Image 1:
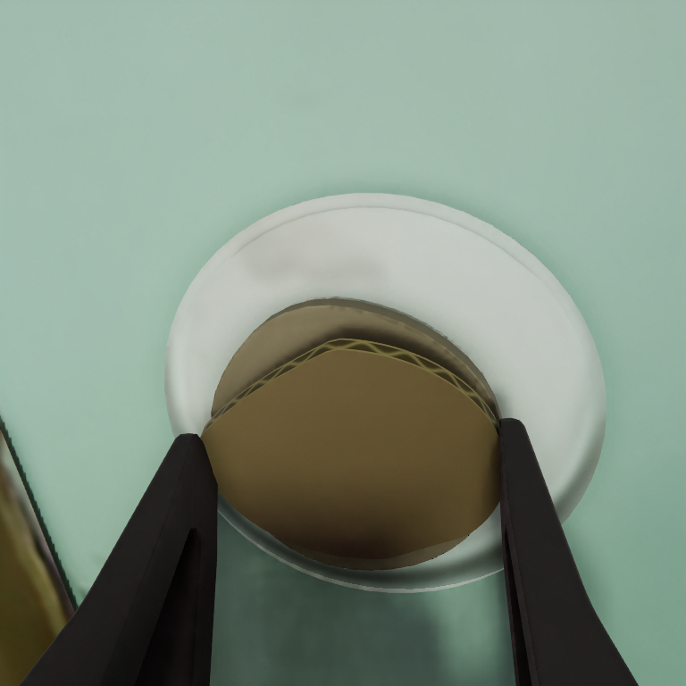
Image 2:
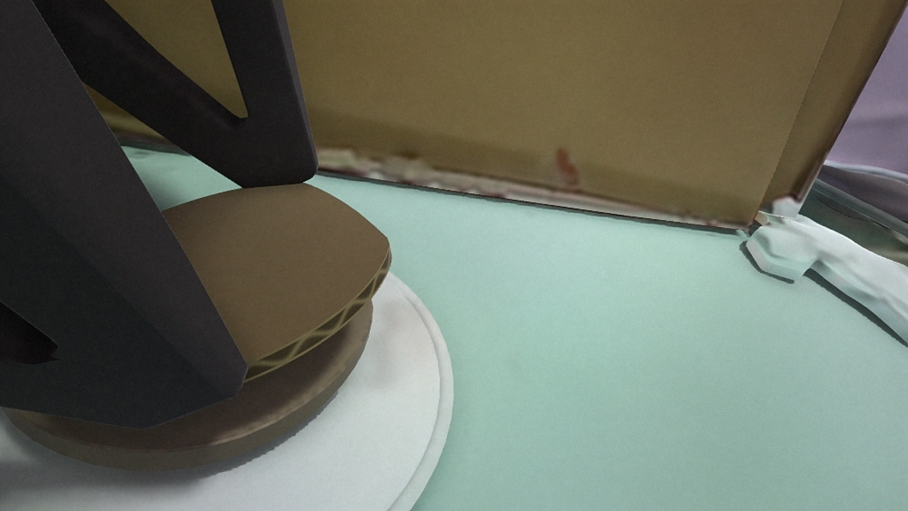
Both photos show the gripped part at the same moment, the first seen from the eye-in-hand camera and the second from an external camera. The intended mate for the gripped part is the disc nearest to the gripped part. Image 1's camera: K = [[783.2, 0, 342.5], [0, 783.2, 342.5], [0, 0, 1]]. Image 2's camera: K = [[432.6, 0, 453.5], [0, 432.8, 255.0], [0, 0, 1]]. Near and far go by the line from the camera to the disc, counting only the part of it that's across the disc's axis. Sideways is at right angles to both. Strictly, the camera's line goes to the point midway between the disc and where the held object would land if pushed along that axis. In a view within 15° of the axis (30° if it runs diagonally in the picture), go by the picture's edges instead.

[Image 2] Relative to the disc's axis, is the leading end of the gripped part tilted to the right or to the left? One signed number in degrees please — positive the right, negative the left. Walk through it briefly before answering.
Leading end at [231, 268]
10 mm back along its center line: [207, 214]
If it were straight, that would be at [231, 216]
The difference has a component of 24.2 px to the left
At about 7.56 px/mm, that's 24.2 / 7.56 = 3.2 mm
Its back end leans asin(3.2 / 10) = 19° that way, so its leading end points to the right
Final answer: +19
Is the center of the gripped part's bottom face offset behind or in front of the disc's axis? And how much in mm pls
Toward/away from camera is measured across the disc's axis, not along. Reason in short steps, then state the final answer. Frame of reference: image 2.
Image 2: leading end at [231, 268], disc at [215, 304]
Image 1: leading end at [351, 455], disc at [354, 445]
Let g be the gap along the axis, d the offset away from image 2's camera, and s the offset to the right in image 2
s ≈ 2.5 mm
In image 2 it looks 5.7 mm out along the axis: 0.74 g + 0.67 d - 0.01 s = 5.7
In image 1 it looks 0.2 mm across the axis (right is positive): -0.74 d - 0.67 s = 0.2
Solving: g = 10.0 mm, d = -2.5 mm
Final answer: In front, 2.5 mm
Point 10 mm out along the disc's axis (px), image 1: [344, 471]
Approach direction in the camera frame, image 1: [0.18, -0.34, 0.92]
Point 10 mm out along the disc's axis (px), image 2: [214, 259]
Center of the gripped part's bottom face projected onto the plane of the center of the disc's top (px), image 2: [231, 313]
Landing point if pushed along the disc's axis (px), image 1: [360, 429]
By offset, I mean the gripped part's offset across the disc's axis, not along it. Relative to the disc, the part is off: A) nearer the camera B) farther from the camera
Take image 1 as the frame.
A
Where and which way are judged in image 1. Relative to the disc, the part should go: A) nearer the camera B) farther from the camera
B
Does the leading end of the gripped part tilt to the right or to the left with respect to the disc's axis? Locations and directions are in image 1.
Left
